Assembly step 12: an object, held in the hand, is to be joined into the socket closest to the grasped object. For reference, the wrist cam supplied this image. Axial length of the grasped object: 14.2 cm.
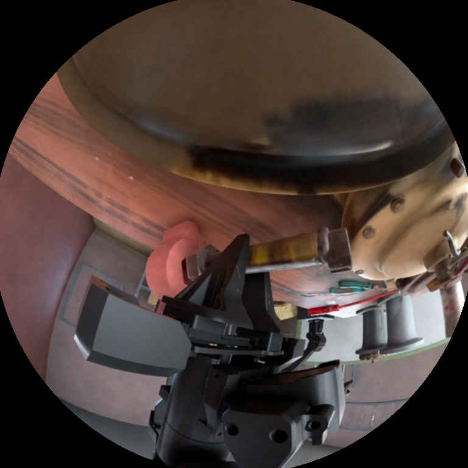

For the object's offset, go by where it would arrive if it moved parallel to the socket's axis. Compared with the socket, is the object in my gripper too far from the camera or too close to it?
It's too far from the camera.
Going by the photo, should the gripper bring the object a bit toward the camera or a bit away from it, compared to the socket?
A bit toward the camera, 3 mm.
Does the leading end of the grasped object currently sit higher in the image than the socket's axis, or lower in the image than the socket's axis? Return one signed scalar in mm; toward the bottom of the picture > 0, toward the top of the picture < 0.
-4
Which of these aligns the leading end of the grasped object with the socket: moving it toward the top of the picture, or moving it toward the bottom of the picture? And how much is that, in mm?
Down, 4 mm
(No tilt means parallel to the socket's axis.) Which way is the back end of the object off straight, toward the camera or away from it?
Toward the camera, by 4.5°.
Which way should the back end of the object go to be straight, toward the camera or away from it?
Away from the camera, by 4.5°.
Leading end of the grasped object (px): [200, 266]
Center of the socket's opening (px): [196, 270]
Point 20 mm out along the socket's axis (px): [210, 269]
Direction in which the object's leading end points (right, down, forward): [-0.76, 0.22, 0.61]
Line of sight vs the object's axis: 38.8°
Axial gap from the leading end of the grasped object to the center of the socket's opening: 4 mm
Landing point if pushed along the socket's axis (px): [198, 266]
